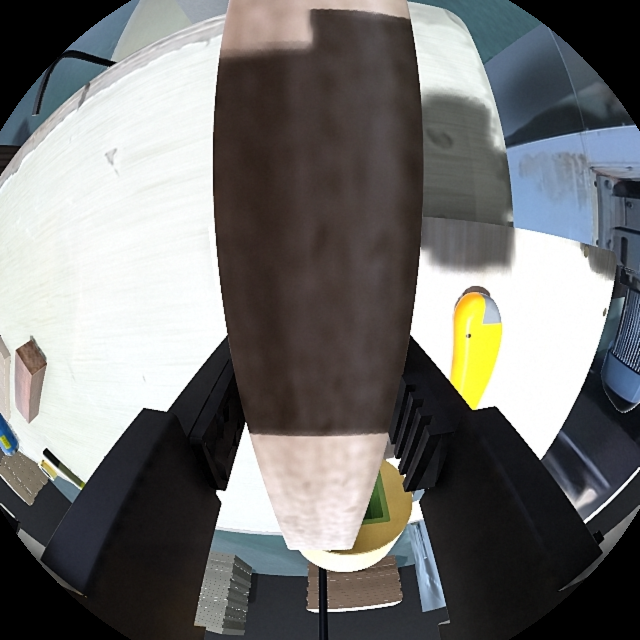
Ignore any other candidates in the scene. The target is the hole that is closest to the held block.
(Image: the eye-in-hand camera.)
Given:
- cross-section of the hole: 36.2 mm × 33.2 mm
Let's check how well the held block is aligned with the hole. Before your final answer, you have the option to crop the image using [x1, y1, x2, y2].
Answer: [130, 350, 420, 640]
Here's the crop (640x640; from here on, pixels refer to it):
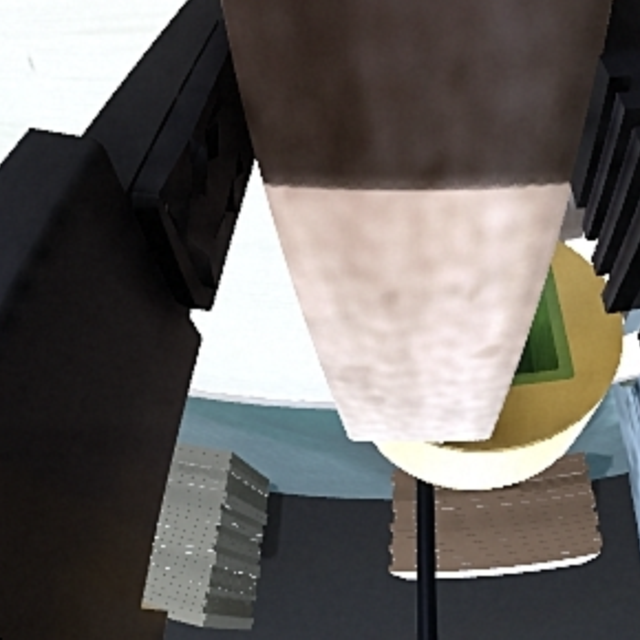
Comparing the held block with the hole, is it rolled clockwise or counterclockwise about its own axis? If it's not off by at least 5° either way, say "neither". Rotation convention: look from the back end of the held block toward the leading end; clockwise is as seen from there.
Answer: neither
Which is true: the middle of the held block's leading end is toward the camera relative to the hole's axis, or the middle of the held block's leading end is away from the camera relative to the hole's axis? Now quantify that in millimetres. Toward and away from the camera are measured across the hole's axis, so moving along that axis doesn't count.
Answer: toward, 25.4 mm
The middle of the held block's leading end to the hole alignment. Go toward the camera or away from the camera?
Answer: away
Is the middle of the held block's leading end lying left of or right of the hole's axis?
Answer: left
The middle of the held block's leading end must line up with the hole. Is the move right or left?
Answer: right
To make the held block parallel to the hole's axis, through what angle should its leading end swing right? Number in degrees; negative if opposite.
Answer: 0.9
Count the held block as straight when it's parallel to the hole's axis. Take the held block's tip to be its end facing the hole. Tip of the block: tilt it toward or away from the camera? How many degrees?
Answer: Toward, 1.8°
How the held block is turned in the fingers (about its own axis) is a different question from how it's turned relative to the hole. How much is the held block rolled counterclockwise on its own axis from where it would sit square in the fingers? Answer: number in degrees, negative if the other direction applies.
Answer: -0.1
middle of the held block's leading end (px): x=419, y=390
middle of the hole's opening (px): x=484, y=324
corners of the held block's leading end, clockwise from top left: x=355, y=340, x=481, y=339, x=490, y=440, x=348, y=441
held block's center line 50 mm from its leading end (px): x=418, y=292
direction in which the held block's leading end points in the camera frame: [0.00, 0.92, 0.40]
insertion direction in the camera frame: [0.02, 0.93, 0.37]
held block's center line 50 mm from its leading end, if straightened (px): x=414, y=284
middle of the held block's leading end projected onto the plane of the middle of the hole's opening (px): x=419, y=403
